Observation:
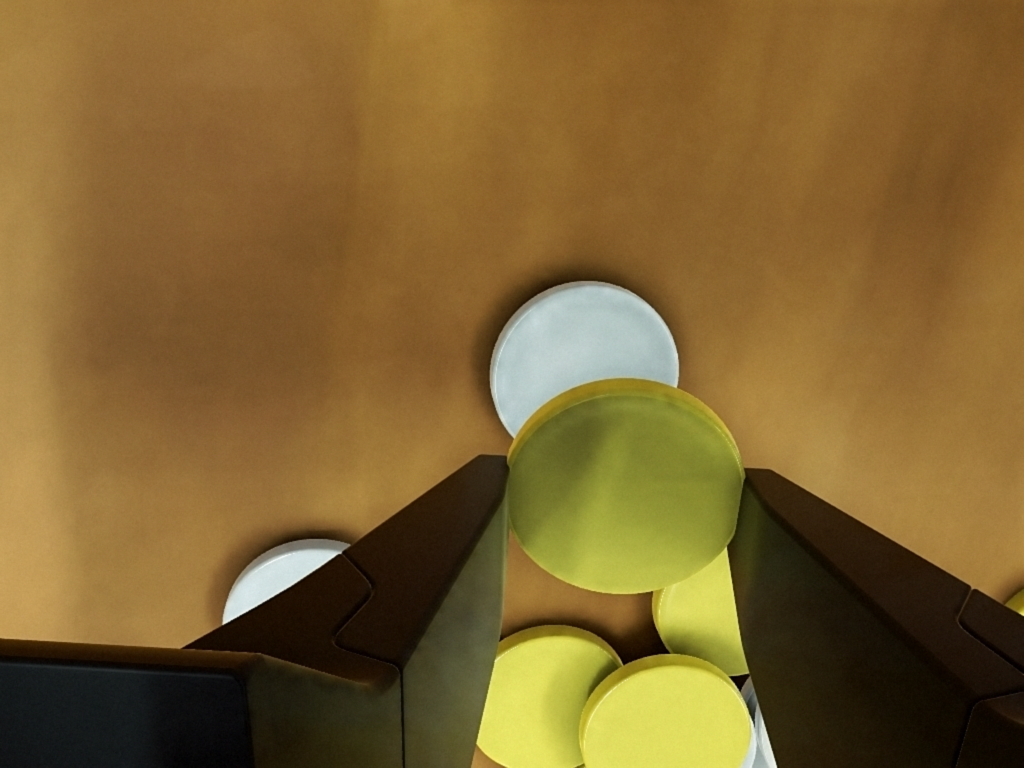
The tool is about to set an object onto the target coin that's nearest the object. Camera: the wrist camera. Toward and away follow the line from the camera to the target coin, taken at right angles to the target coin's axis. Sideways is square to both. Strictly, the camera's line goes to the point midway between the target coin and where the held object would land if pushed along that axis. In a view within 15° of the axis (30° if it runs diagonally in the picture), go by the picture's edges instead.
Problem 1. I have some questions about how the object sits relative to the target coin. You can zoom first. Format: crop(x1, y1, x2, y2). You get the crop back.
crop(250, 110, 760, 620)
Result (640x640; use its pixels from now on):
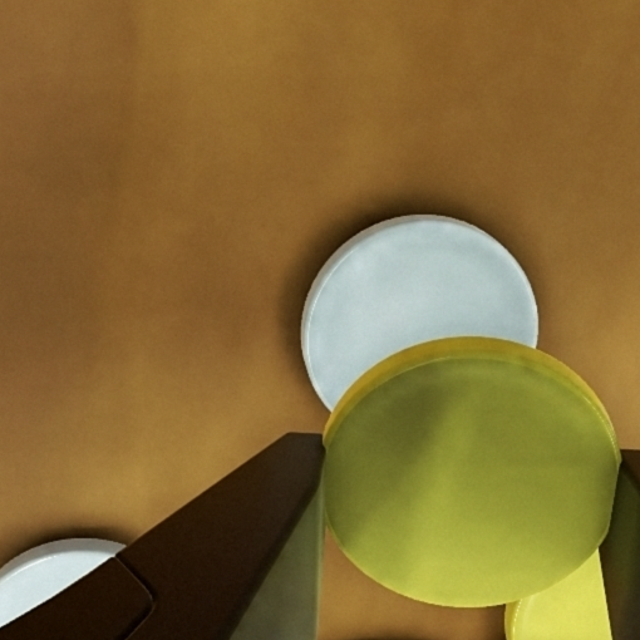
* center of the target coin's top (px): (422, 338)
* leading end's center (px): (466, 467)
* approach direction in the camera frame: [-0.12, -0.33, 0.94]
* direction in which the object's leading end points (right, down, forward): [0.06, -0.44, 0.90]
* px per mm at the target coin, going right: 8.5
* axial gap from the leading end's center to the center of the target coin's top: 27.6 mm
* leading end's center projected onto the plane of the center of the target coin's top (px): (411, 367)
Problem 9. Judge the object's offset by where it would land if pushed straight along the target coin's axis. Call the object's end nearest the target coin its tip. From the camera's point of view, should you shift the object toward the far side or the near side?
The near side
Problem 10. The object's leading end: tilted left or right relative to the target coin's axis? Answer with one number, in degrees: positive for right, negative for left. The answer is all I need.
13
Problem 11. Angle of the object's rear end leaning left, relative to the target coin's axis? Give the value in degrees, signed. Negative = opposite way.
13
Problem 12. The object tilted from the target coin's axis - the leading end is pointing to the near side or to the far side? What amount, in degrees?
near side, 1°
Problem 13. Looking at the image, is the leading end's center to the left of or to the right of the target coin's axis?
left
